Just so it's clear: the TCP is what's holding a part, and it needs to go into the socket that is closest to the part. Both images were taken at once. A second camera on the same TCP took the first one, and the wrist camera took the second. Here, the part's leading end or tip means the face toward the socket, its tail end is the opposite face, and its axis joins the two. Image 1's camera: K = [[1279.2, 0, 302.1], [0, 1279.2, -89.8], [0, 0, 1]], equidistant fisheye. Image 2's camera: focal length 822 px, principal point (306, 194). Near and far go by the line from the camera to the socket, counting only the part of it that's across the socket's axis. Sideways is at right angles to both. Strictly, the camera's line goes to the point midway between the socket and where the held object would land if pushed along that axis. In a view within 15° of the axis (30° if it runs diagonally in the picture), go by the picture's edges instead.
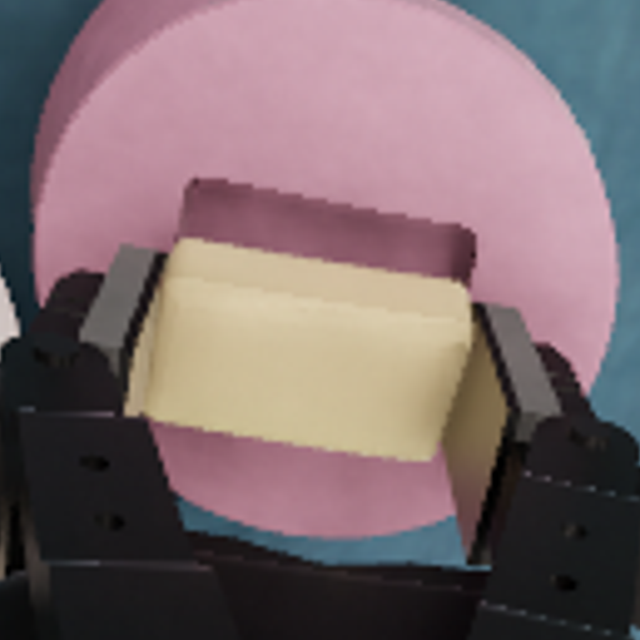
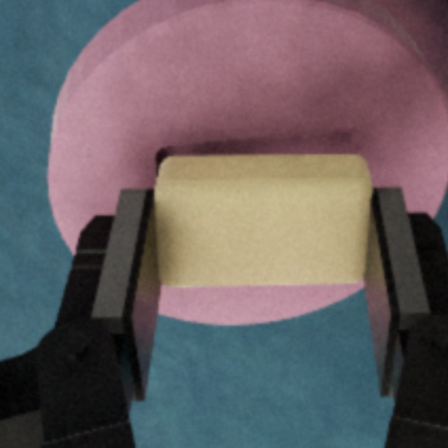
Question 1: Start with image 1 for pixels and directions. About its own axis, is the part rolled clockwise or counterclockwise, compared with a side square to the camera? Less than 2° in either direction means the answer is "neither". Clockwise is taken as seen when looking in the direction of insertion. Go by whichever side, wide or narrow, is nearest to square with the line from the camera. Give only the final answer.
Clockwise

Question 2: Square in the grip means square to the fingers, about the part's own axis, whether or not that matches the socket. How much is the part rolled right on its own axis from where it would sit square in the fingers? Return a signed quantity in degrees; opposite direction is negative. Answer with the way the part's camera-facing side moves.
-0.2

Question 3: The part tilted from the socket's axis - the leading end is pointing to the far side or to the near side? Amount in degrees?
Near side, 8.9°

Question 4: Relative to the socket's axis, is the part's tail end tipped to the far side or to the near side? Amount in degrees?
Far side, 8.9°

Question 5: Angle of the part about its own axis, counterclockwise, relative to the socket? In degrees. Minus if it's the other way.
-1.4

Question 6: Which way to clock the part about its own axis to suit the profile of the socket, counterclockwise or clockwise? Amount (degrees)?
Counterclockwise, 1.4°

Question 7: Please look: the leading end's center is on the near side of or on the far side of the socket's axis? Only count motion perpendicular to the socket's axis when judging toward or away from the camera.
Far side

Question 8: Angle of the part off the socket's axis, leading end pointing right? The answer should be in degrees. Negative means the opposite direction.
-9.6

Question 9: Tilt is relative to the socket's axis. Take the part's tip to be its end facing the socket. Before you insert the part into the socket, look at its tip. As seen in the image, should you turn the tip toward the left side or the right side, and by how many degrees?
The right side, 9.6 degrees
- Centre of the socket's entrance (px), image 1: (316, 284)
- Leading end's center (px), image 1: (307, 323)
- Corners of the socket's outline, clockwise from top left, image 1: (183, 171), (481, 229), (446, 391), (160, 332)
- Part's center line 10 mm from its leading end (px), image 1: (304, 361)
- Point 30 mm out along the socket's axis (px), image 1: (284, 359)
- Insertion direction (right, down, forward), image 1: [0.15, -0.05, 0.99]
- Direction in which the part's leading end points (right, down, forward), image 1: [0.04, -0.25, 0.97]
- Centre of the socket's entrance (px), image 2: (259, 186)
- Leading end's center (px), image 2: (263, 202)
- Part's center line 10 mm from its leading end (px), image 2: (263, 225)
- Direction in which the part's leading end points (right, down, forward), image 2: [-0.05, -0.48, 0.88]
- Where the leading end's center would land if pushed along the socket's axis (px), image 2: (257, 176)
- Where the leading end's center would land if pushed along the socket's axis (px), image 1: (316, 302)

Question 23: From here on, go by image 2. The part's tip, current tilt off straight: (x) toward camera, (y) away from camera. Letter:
y
